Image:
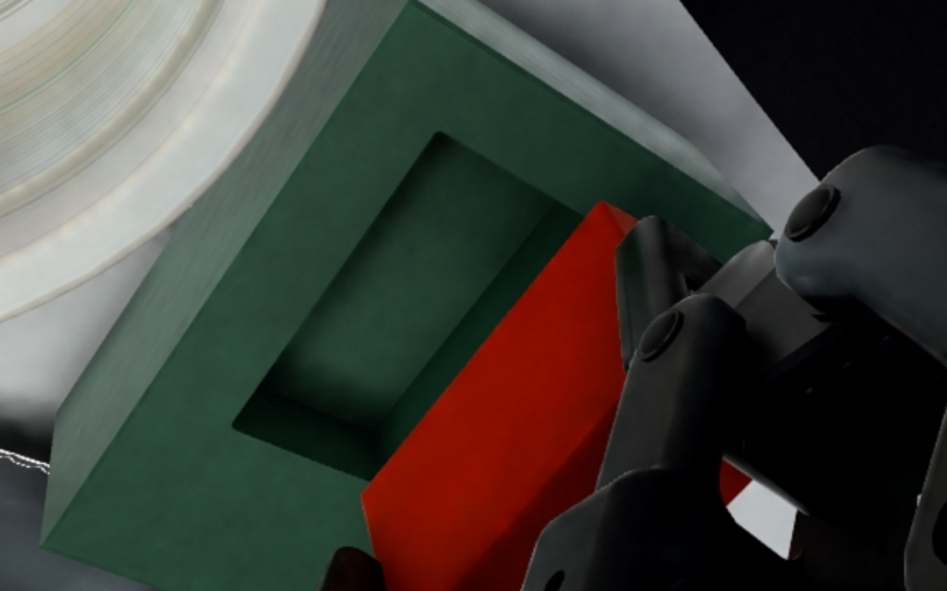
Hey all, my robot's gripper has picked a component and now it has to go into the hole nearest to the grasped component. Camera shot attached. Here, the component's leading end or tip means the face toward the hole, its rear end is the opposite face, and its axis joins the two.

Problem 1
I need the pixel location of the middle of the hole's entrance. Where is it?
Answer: [414, 325]
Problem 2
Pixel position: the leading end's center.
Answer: [548, 384]
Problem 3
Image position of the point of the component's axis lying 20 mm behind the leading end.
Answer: [592, 479]
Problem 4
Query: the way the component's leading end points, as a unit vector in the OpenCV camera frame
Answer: [-0.30, -0.57, 0.77]
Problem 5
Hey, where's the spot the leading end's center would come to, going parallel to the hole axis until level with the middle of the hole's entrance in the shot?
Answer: [500, 283]
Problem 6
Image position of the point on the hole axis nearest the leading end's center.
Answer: [450, 432]
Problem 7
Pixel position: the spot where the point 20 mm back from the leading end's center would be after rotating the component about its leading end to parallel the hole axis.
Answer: [587, 464]
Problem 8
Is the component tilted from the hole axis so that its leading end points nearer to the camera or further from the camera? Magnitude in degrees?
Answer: nearer, 8 degrees
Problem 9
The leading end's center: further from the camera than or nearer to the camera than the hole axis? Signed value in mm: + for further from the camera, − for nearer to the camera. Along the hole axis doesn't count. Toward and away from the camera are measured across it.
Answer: -1
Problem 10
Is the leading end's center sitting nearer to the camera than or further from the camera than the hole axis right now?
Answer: nearer
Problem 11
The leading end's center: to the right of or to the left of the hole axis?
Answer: right
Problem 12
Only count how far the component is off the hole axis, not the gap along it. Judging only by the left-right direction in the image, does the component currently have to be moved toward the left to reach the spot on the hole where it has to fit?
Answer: Yes
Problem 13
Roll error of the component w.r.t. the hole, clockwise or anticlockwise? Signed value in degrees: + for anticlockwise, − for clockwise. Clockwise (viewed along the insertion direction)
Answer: 0
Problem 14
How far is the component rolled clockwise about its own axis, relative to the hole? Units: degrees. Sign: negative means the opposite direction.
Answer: 0
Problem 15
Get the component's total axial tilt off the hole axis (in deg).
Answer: 8 degrees
